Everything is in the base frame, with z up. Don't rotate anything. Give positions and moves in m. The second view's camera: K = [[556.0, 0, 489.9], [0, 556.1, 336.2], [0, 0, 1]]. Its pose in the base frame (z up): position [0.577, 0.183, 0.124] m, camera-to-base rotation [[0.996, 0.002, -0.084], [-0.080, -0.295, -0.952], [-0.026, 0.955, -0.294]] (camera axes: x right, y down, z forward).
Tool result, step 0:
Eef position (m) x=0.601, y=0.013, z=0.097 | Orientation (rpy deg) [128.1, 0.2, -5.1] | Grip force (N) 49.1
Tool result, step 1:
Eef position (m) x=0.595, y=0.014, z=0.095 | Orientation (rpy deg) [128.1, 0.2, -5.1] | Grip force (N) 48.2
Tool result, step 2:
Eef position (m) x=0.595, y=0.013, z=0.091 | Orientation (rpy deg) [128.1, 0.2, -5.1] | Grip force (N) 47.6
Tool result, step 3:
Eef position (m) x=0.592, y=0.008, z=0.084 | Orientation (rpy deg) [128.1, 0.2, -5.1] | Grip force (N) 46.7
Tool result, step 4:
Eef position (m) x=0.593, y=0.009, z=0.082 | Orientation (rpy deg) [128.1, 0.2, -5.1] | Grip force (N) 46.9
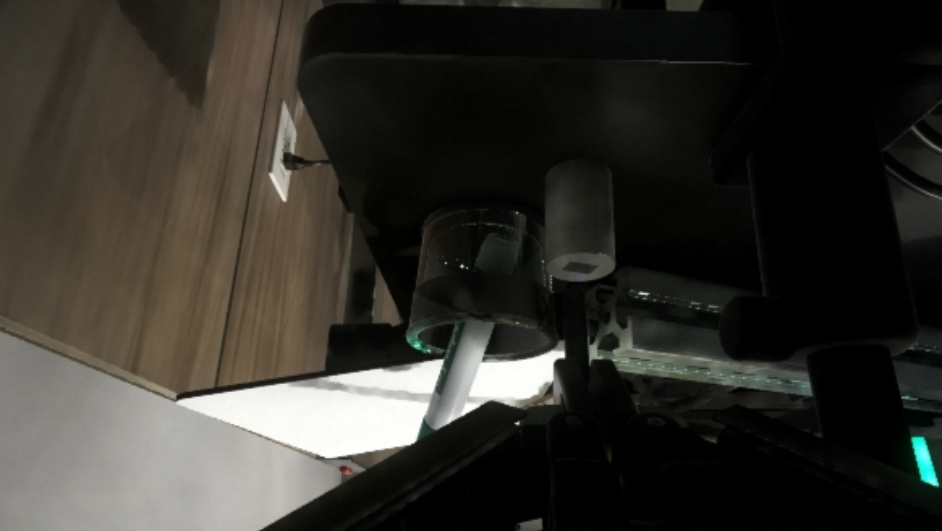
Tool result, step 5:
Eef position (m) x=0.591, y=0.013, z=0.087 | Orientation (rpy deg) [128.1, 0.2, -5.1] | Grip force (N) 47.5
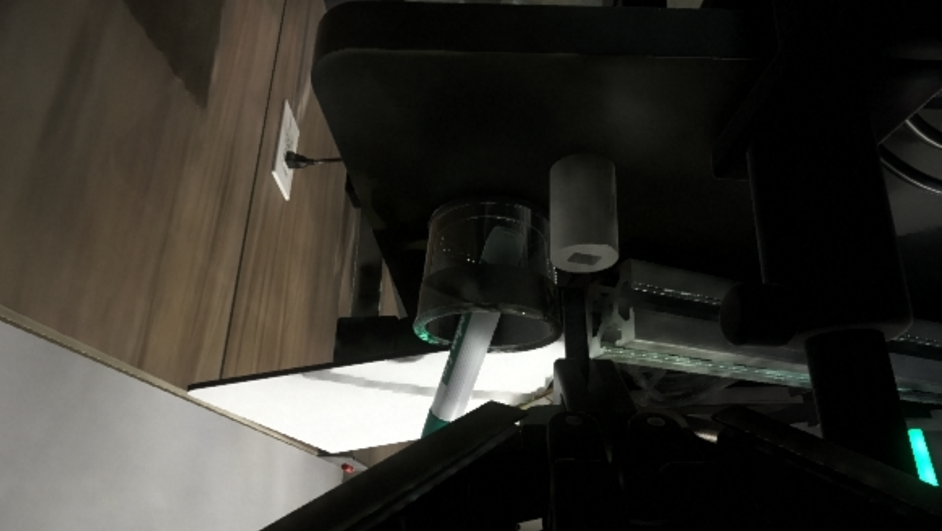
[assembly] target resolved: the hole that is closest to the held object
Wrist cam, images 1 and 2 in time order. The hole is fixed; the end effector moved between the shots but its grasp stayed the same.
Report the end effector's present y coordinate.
0.013 m
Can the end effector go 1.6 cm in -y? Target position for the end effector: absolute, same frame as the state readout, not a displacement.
x=0.591, y=-0.003, z=0.087
